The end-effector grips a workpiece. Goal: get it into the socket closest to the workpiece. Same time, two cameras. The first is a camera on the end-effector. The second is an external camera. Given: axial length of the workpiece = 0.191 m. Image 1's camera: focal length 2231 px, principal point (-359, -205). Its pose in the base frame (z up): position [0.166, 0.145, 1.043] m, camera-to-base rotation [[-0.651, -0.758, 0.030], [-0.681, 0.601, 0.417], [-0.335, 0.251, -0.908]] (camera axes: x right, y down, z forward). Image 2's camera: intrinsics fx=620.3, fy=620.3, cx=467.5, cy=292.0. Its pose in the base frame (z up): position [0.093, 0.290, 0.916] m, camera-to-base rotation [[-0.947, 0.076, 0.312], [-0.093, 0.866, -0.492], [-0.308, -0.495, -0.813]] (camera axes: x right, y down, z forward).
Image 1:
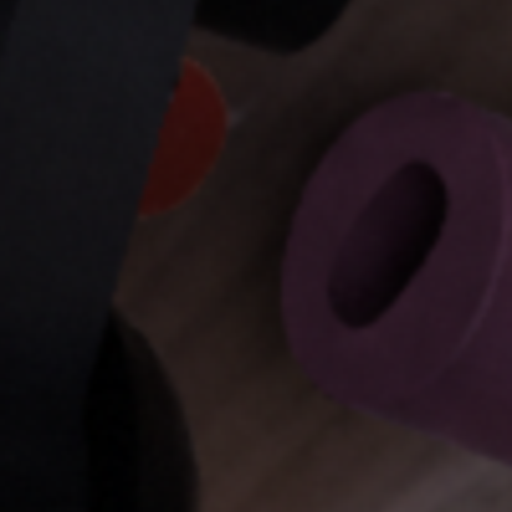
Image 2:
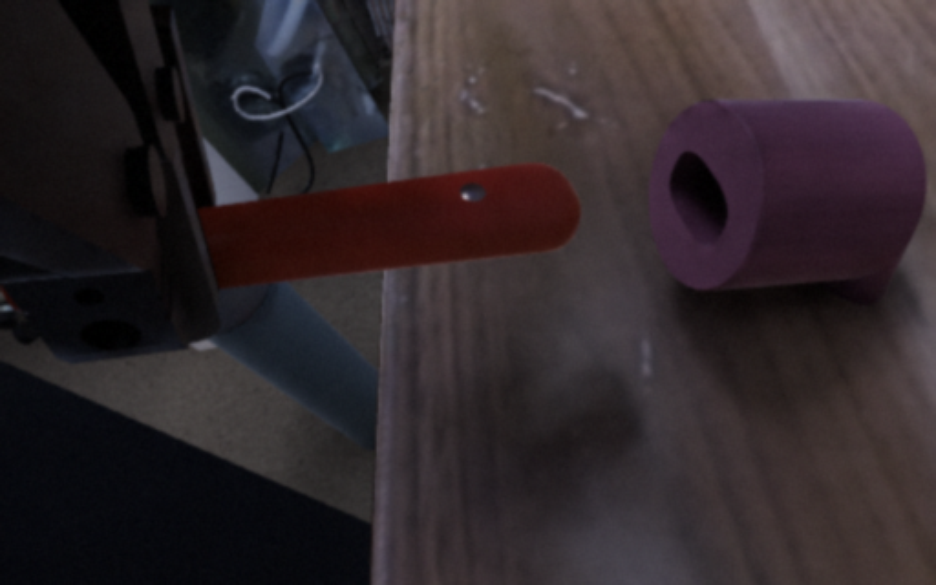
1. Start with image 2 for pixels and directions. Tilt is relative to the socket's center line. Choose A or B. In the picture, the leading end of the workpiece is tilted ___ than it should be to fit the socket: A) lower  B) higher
B
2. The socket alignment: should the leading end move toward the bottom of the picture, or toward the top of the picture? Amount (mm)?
0.2 mm down
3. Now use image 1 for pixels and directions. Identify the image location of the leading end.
(207, 156)
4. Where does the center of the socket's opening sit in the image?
(386, 244)
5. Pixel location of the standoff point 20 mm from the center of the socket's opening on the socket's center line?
(227, 181)
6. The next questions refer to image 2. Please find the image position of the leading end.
(574, 202)
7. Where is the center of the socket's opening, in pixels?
(696, 197)
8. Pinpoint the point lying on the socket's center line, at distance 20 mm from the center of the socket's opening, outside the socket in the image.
(594, 202)
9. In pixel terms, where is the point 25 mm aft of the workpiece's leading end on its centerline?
(433, 218)
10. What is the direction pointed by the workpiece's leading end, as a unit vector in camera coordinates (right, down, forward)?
[0.97, -0.14, 0.22]
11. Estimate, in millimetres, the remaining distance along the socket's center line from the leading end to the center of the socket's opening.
23.0 mm
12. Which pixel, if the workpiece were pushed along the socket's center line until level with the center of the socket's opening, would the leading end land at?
(691, 196)
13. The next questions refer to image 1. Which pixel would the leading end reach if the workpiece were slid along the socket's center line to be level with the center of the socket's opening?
(389, 229)
